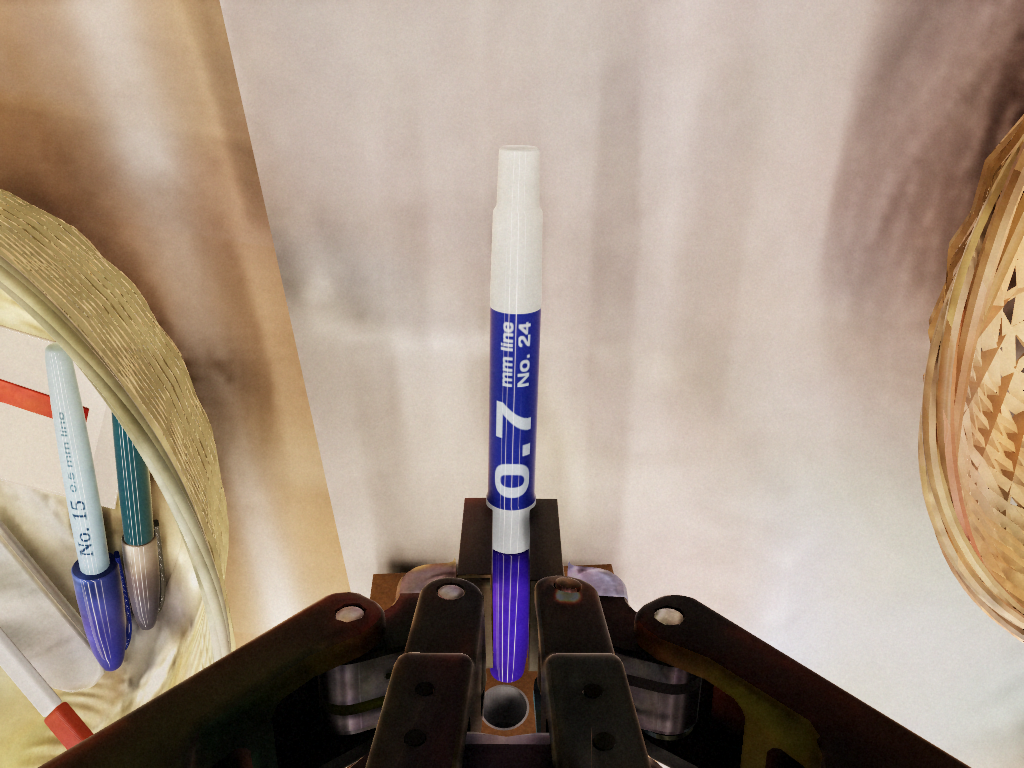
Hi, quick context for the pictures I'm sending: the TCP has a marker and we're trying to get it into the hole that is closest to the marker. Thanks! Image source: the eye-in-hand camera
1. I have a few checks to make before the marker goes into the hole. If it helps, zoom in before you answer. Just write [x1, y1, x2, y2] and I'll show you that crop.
[370, 530, 590, 750]
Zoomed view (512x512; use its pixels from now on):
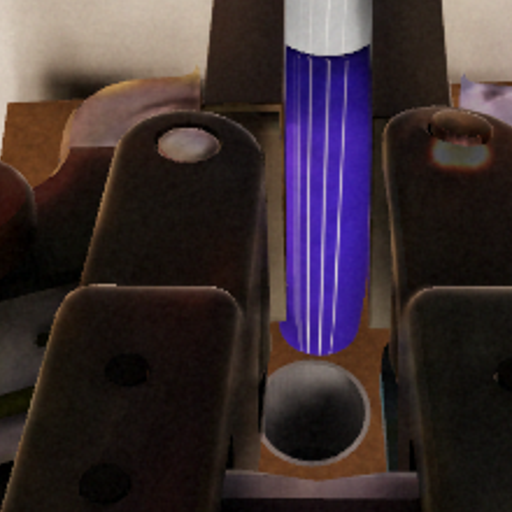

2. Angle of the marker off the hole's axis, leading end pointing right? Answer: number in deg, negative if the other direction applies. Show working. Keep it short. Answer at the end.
Leading end at [319, 322]
30 mm back along its center line: [323, 122]
If it were straight, that would be at [321, 141]
The difference has a component of 2.5 px right
At about 9.17 px/mm, that's 2.5 / 9.17 = 0.3 mm
Its back end leans asin(0.3 / 30) = 1° that way, so its leading end points left
Answer: -1

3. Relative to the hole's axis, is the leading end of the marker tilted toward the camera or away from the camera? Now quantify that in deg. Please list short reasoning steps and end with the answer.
If it were straight, the marker would be seen about 37° from end-on
It's seen about 43° from end-on
Its back end leans 43 - 37 = 6° away from the camera, so its leading end points toward the camera
Answer: Toward, 6°
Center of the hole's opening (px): [311, 411]
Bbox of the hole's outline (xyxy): [258, 364, 364, 460]
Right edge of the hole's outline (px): [365, 411]
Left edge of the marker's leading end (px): [277, 322]
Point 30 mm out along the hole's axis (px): [313, 244]
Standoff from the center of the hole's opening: 15.5 mm
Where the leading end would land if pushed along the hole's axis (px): [318, 405]
